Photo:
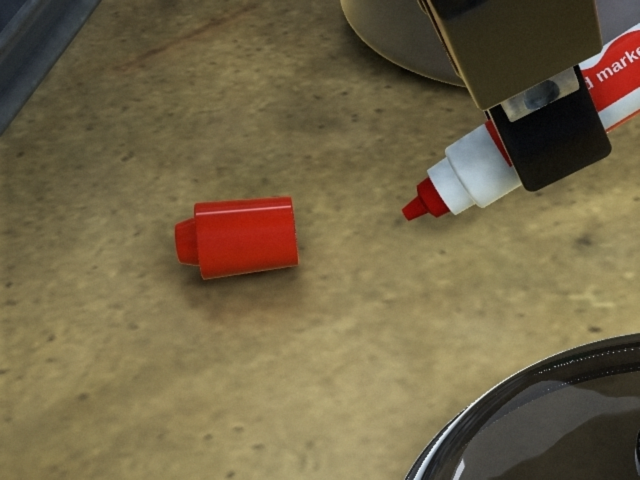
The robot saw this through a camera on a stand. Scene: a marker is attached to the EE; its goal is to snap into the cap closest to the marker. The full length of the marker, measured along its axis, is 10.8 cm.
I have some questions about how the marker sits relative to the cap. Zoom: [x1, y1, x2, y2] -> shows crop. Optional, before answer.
[170, 50, 560, 440]
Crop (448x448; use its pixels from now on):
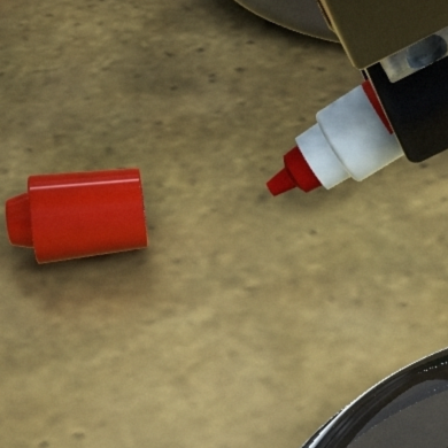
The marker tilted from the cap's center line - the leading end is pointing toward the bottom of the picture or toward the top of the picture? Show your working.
Leading end at [270, 189]
20 mm back along its center line: [354, 137]
If it were straight, that would be at [368, 178]
The difference has a component of 42.7 px toward the top of the picture
At about 4.95 px/mm, that's 42.7 / 4.95 = 8.6 mm
Its tail end leans asin(8.6 / 20) = 25° that way, so its leading end points toward the bottom of the picture
Answer: Down
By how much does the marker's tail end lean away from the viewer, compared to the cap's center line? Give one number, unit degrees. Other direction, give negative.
-12
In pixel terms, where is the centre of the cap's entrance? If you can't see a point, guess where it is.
[143, 207]
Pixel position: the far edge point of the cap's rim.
[144, 207]
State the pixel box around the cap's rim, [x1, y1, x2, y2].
[140, 175, 147, 239]
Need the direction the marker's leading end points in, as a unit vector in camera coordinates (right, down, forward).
[-0.83, 0.52, 0.18]
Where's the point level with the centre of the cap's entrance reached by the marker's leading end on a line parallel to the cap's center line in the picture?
[143, 203]
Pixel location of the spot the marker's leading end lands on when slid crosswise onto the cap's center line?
[269, 193]
